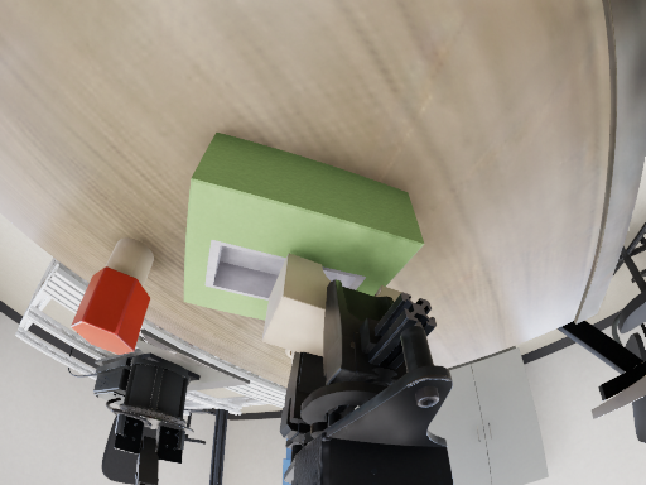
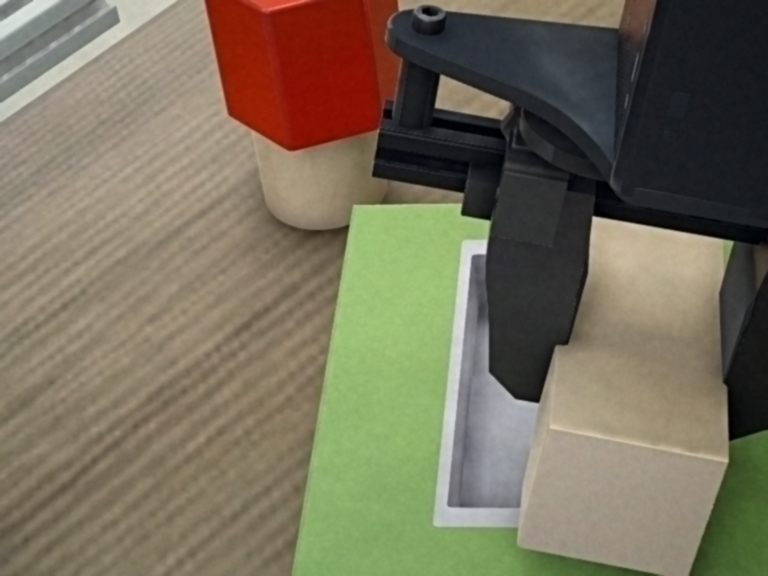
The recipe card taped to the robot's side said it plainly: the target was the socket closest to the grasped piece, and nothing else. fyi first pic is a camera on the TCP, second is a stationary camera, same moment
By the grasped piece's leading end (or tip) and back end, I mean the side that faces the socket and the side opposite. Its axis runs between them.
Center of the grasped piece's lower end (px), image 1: [339, 296]
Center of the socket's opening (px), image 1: [281, 282]
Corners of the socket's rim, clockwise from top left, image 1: [220, 245], [356, 277], [330, 310], [213, 285]
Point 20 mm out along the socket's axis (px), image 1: [278, 316]
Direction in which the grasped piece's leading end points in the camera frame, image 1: [0.01, -0.53, 0.85]
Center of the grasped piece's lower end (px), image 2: [607, 441]
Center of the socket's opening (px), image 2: [548, 372]
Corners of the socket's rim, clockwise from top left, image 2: [471, 254], [639, 252], [637, 509], [446, 507]
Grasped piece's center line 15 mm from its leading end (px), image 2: [626, 380]
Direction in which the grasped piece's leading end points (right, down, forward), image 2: [-0.14, 0.78, 0.61]
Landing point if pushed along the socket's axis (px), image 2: [609, 476]
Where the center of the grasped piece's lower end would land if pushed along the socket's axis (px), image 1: [338, 280]

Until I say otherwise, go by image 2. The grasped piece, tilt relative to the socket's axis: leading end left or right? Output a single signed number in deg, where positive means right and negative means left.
-14

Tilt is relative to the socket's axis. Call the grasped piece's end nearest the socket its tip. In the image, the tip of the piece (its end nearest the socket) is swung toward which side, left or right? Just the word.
left

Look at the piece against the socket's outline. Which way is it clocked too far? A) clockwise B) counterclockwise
A

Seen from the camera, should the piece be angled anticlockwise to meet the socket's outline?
Yes

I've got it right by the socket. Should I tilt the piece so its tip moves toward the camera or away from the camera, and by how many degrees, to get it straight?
Tip away from the camera, 6°

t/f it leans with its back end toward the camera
false

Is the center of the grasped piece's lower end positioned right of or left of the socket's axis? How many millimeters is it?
10.4 mm right

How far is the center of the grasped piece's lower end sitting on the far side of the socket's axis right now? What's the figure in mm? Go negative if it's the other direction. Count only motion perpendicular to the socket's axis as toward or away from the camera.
-27.4

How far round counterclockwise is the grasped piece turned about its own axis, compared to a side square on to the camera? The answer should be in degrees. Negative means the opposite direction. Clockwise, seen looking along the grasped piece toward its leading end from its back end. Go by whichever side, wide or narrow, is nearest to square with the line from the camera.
9

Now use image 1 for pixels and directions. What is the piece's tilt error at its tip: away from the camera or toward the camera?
The tip is off by 15° away from the camera.

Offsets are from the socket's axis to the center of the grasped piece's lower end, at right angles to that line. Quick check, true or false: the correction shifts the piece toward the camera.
False

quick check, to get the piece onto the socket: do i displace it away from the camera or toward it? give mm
away from the camera, 3.1 mm

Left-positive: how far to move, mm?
29.1 mm

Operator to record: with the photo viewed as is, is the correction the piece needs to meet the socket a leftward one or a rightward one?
Leftward

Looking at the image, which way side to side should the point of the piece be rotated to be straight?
Left

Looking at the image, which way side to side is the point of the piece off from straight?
Right
